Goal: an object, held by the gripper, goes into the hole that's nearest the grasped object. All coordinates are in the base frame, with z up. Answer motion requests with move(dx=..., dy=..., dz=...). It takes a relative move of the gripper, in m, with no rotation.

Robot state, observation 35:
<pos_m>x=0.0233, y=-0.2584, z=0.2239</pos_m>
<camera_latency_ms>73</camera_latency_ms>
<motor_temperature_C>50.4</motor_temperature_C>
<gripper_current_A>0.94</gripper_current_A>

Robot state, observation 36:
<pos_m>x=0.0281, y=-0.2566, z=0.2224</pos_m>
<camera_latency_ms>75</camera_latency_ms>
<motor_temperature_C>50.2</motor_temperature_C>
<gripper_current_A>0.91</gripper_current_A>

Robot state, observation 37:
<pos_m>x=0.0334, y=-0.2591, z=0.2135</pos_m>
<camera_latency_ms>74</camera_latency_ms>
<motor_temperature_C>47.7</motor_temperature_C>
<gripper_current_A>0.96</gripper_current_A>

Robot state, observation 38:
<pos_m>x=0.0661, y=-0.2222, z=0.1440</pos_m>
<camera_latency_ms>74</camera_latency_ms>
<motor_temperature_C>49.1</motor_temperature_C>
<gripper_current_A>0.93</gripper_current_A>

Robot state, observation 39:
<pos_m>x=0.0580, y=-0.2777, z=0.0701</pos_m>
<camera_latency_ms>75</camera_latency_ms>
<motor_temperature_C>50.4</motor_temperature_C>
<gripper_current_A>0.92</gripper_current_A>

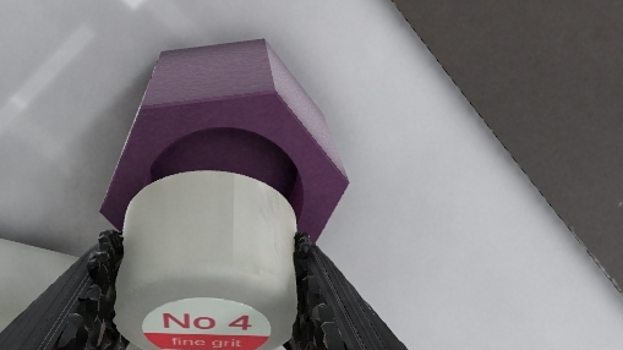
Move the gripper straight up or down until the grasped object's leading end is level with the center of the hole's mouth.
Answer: move(dx=0.0000, dy=0.0000, dz=-0.0121)
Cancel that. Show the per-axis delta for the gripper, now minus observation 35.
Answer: x=0.0347, y=-0.0193, z=-0.1538
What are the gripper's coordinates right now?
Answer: x=0.0580, y=-0.2777, z=0.0701
